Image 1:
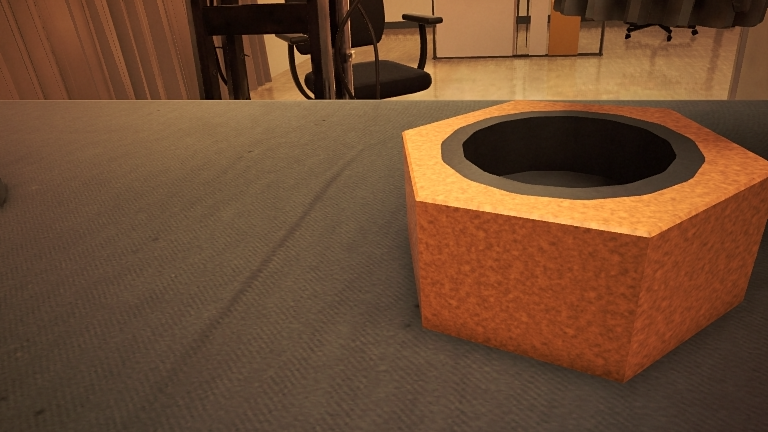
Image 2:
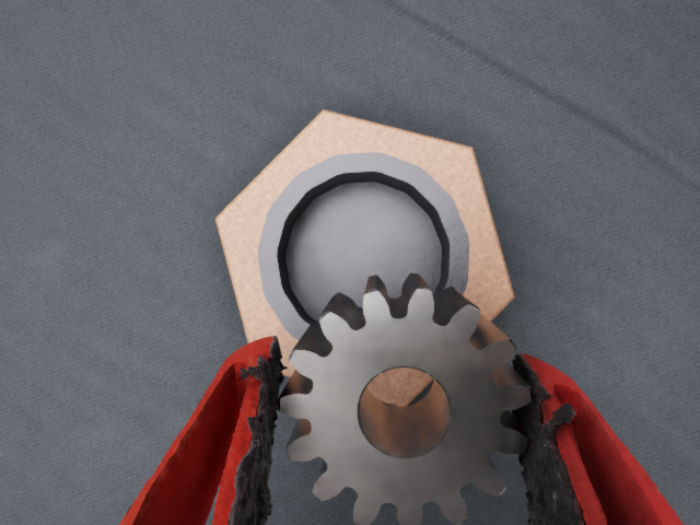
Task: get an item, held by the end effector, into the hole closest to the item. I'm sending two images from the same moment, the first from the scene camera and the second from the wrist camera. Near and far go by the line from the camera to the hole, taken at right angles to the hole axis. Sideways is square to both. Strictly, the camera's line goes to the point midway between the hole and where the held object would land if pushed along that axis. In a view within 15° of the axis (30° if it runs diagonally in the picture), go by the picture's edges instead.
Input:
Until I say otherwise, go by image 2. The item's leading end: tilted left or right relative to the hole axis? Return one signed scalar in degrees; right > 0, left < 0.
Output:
1

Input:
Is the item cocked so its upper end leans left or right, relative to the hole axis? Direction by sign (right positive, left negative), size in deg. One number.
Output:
-1

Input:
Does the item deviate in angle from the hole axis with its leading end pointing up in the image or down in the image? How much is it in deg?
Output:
Up, 5 degrees

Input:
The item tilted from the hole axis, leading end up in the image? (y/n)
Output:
Yes

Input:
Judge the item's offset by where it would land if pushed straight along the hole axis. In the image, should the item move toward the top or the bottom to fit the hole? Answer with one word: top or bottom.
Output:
top
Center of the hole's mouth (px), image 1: [562, 145]
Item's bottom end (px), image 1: [650, 15]
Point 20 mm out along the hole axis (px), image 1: [570, 53]
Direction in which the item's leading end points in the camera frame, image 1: [-0.02, 0.89, 0.46]
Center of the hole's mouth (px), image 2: [363, 257]
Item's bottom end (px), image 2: [398, 371]
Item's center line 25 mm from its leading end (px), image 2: [404, 411]
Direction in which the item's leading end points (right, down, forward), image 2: [0.06, -0.06, 1.00]
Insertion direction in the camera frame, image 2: [0.03, 0.03, 1.00]
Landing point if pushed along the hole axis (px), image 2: [393, 355]
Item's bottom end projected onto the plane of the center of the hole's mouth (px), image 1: [635, 119]
